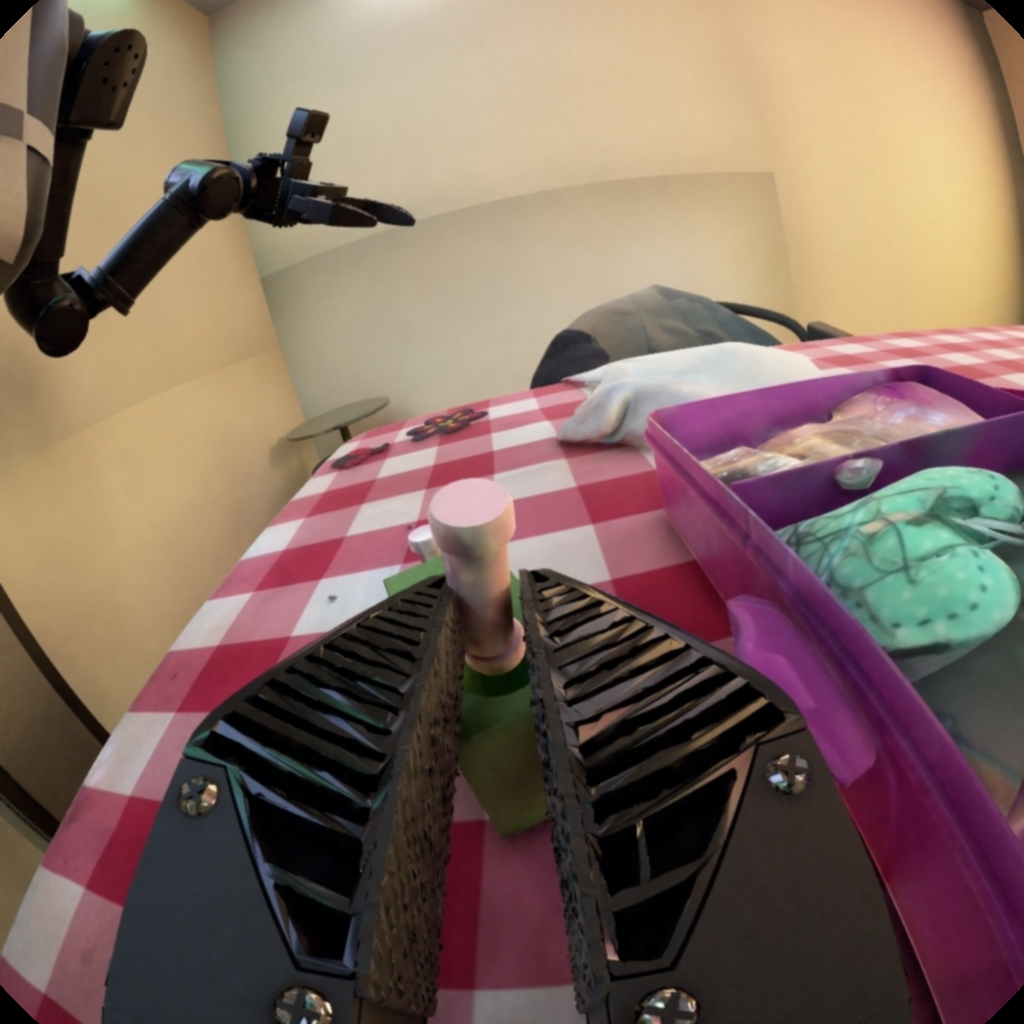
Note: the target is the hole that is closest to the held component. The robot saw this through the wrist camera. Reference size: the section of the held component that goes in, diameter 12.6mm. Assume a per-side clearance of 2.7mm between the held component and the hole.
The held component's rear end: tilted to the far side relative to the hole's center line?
No
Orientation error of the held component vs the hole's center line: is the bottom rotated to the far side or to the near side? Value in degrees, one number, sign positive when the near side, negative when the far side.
-15
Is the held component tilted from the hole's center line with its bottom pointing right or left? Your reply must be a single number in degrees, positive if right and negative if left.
-6
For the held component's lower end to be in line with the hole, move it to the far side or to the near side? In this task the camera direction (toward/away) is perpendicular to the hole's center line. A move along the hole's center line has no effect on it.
Near side
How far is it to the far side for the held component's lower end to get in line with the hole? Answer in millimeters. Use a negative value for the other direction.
-1.7
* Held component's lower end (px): [494, 651]
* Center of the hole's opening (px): [500, 663]
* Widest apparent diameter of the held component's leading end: 62 px
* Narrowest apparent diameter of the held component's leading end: 50 px
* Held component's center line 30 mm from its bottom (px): [478, 546]
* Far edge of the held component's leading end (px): [487, 628]
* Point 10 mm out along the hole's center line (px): [487, 627]
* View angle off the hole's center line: 47°
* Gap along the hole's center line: 2.0 mm
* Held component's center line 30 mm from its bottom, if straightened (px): [451, 525]
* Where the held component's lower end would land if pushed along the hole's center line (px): [497, 658]
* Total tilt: 16°
